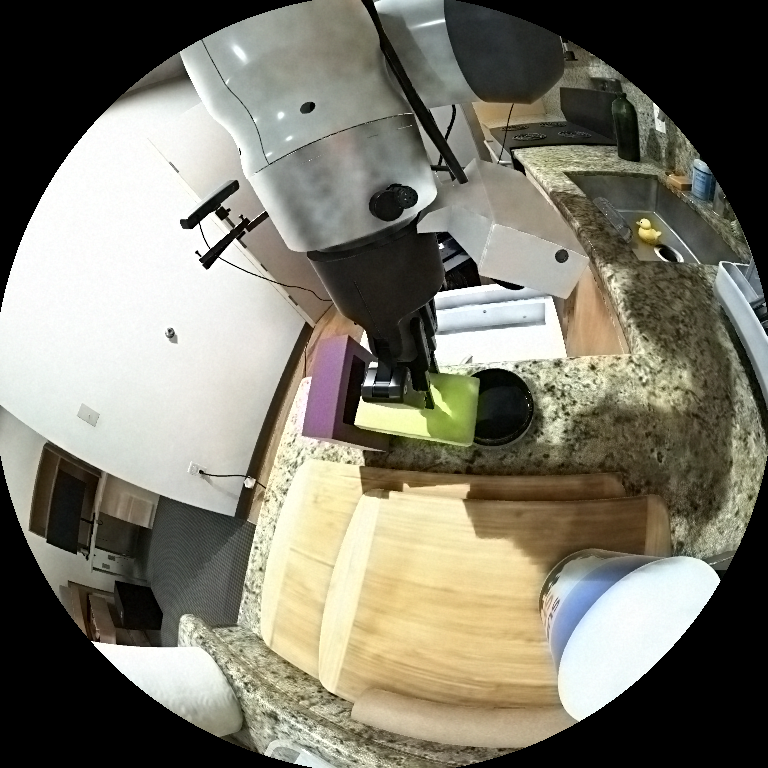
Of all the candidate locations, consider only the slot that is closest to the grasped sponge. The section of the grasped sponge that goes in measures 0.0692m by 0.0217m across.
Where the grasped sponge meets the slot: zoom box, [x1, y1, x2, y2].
[340, 280, 550, 490]
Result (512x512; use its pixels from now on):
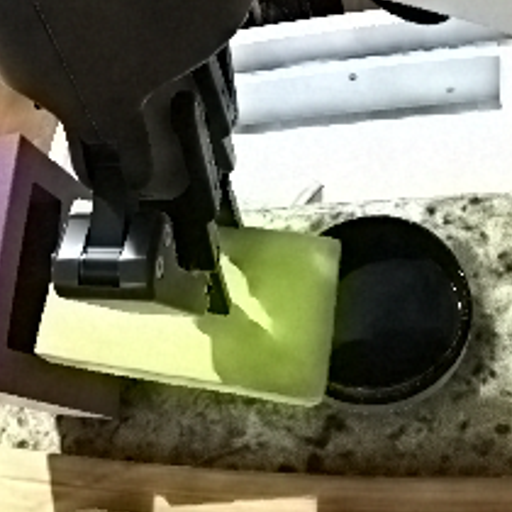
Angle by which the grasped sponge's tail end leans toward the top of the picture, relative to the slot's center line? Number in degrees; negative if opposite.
-12
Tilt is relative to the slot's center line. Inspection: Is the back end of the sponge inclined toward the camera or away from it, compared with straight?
The back end is inclined 17° away from the camera.
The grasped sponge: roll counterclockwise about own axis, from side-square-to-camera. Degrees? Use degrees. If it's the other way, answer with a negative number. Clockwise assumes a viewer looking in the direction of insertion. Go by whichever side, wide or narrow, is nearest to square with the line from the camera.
-16
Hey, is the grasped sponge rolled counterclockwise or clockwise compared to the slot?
Clockwise
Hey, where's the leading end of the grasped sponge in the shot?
(57, 280)
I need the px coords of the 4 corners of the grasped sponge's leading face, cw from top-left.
(71, 198), (79, 217), (43, 361), (31, 350)
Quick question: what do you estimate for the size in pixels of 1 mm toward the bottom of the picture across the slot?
2.3
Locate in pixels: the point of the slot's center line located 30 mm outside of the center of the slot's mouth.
(96, 266)
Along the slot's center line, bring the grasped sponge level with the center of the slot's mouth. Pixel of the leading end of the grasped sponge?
(35, 281)
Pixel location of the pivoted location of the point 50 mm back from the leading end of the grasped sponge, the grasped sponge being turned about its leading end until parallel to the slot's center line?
(166, 276)
